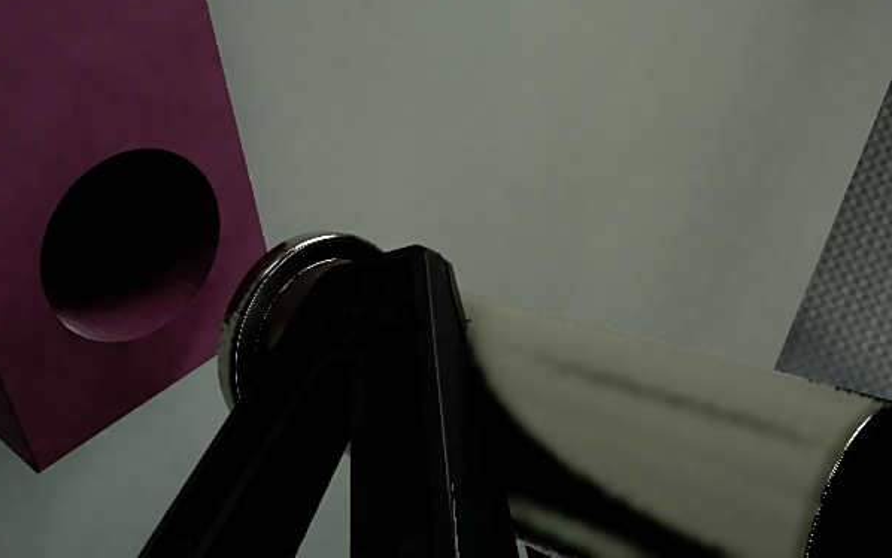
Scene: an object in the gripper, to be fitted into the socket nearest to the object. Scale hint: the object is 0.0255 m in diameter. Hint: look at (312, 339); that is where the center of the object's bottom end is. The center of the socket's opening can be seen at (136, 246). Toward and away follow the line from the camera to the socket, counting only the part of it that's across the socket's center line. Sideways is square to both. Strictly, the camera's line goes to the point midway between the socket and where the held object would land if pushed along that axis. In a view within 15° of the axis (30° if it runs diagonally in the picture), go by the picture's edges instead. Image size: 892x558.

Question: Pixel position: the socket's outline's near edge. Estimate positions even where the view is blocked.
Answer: (58, 203)
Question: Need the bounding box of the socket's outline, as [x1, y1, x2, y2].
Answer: [40, 149, 220, 341]
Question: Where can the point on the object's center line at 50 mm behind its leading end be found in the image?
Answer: (689, 479)
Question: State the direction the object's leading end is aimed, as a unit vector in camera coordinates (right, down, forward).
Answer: [-0.66, -0.12, 0.74]
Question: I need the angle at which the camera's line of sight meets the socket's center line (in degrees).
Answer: 37°
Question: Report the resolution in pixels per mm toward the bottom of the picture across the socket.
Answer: 7.7
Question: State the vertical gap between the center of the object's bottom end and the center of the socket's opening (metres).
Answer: 0.0322 m
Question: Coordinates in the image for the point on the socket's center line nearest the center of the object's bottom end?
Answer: (292, 334)
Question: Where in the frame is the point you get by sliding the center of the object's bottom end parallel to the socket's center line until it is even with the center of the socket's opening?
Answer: (156, 253)
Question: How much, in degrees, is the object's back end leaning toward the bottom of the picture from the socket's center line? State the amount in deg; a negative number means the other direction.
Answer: -5
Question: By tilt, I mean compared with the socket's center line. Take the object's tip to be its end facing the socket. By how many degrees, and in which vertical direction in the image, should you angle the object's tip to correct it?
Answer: 5° up
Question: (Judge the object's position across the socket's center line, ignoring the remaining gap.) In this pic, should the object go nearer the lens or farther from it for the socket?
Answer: Nearer
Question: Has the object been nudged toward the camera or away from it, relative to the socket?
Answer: Away from it
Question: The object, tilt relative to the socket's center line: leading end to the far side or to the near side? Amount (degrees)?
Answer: far side, 10°
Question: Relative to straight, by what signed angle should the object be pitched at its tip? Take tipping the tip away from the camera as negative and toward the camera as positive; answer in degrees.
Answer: +10°
